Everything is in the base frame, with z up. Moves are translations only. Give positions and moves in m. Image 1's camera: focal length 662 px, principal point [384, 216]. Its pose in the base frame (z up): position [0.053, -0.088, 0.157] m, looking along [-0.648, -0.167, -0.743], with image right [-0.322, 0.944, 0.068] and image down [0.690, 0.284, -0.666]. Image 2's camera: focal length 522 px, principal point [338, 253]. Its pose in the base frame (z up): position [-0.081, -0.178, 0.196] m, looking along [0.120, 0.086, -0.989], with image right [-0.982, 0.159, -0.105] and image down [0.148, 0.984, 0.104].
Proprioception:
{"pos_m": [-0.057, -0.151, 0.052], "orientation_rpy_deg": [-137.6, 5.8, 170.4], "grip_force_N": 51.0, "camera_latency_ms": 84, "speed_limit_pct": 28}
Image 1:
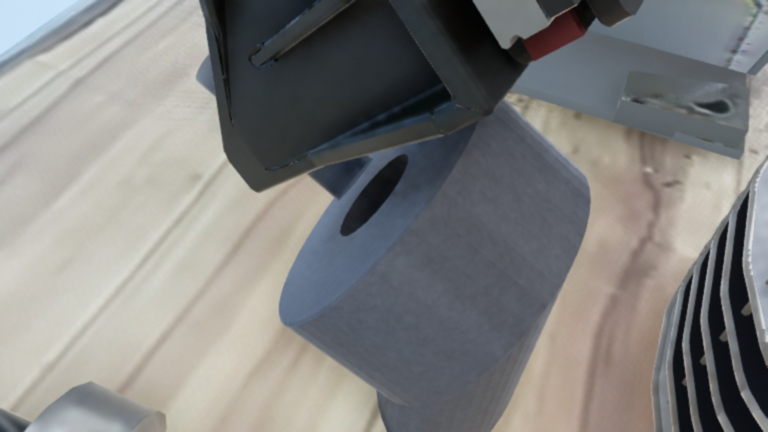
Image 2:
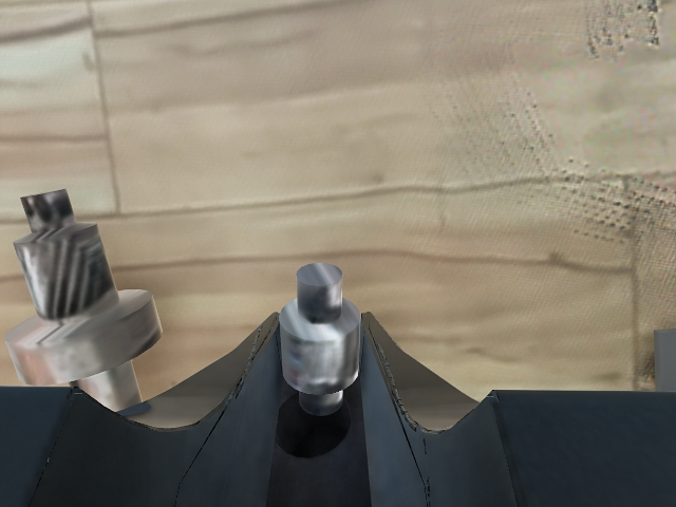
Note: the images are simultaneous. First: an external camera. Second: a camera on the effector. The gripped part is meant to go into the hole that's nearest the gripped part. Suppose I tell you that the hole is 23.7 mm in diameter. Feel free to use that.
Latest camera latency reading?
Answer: 84 ms
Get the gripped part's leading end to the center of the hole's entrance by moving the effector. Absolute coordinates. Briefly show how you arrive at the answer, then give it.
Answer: Now at [-0.057, -0.151, 0.052]
Move by [0.004, 0.006, 0.001]
x: -0.057 + 0.004 = -0.053
y: -0.151 + 0.006 = -0.145
z: 0.052 + 0.001 = 0.053
Answer: [-0.053, -0.145, 0.053]
